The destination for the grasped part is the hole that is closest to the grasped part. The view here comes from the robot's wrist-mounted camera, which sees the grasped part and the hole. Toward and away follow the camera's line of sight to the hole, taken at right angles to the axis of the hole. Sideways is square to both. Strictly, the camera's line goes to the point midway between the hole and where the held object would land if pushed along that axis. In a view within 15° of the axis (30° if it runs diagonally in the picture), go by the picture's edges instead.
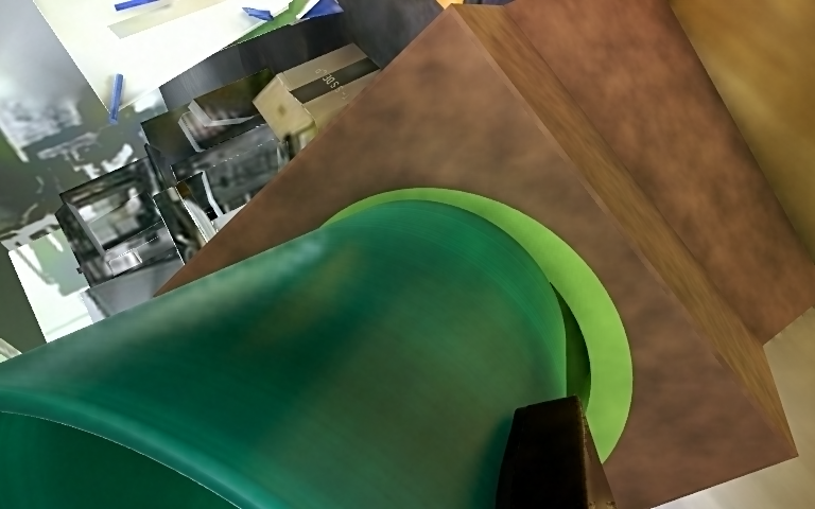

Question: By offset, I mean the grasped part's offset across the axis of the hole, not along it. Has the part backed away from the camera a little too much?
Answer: No
